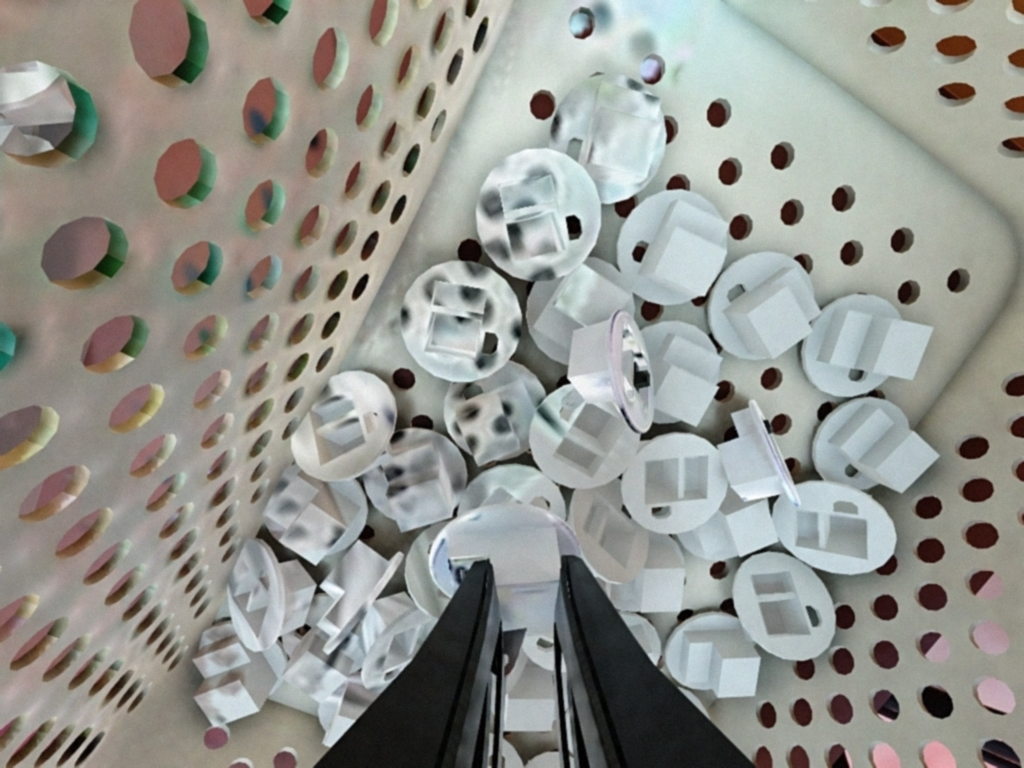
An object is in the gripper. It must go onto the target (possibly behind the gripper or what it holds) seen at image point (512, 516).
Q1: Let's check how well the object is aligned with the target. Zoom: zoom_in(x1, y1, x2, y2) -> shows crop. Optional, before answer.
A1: zoom_in(290, 300, 700, 710)
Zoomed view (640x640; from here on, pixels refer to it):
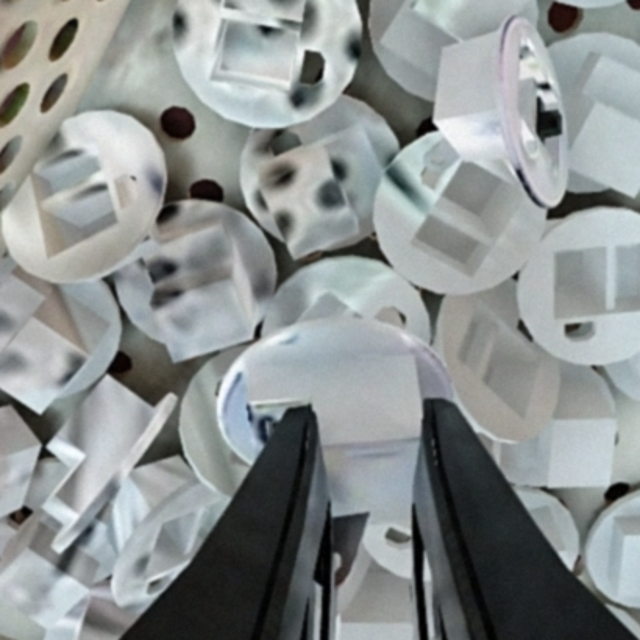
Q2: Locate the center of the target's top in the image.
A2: [346, 338]
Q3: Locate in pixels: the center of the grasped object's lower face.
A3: [335, 396]
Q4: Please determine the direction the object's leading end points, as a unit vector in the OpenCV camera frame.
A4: [-0.07, -0.48, 0.88]
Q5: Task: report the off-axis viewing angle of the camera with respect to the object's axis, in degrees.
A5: 49°
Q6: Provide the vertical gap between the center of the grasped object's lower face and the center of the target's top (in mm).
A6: 34.9 mm
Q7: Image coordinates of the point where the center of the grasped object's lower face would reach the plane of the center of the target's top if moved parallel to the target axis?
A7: [327, 290]
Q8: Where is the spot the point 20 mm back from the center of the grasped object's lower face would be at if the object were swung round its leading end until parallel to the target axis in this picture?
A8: [343, 496]
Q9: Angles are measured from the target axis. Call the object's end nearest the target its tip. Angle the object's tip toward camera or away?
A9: away
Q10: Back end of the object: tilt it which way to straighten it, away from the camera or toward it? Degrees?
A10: Toward the camera, 15°
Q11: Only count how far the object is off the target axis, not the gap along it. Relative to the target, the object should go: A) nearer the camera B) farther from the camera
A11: B
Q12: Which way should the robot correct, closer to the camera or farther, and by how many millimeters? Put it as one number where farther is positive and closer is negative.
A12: +10.6 mm
